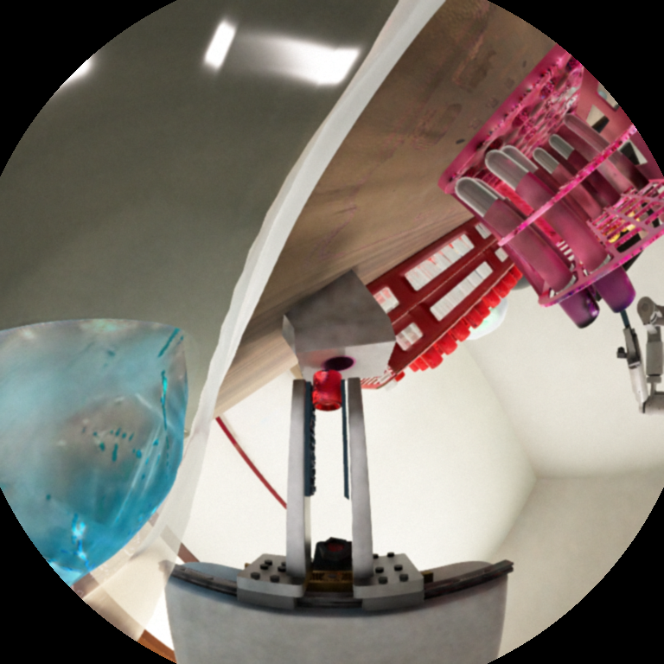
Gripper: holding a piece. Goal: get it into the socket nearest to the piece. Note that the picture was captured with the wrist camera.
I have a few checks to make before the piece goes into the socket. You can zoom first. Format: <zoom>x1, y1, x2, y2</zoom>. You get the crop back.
<zoom>270, 320, 390, 440</zoom>
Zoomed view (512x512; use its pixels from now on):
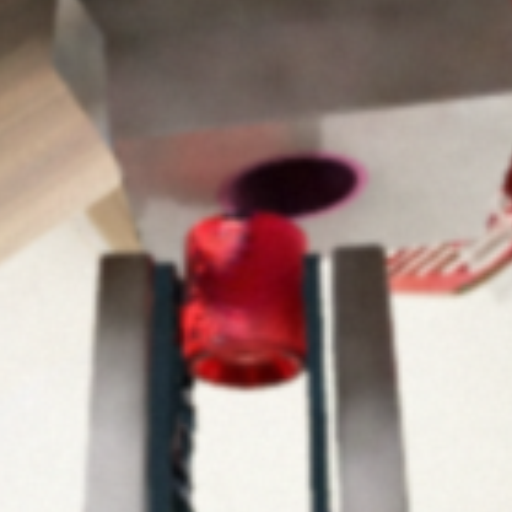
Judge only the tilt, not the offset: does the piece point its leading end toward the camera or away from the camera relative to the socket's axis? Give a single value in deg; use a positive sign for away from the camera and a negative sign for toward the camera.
5
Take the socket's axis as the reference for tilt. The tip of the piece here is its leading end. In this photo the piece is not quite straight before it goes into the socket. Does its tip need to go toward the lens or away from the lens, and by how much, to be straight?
Toward the lens, 5°
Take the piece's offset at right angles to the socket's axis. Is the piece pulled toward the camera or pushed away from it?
pulled
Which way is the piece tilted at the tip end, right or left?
Right
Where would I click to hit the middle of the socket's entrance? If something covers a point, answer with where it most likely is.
[292, 189]
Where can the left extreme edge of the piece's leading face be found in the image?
[185, 243]
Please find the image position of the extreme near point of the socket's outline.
[289, 157]
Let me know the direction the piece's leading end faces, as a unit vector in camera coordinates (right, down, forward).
[-0.01, -0.78, 0.63]
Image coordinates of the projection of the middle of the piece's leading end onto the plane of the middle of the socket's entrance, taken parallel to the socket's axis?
[239, 185]
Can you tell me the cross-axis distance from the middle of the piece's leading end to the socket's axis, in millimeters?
7 mm
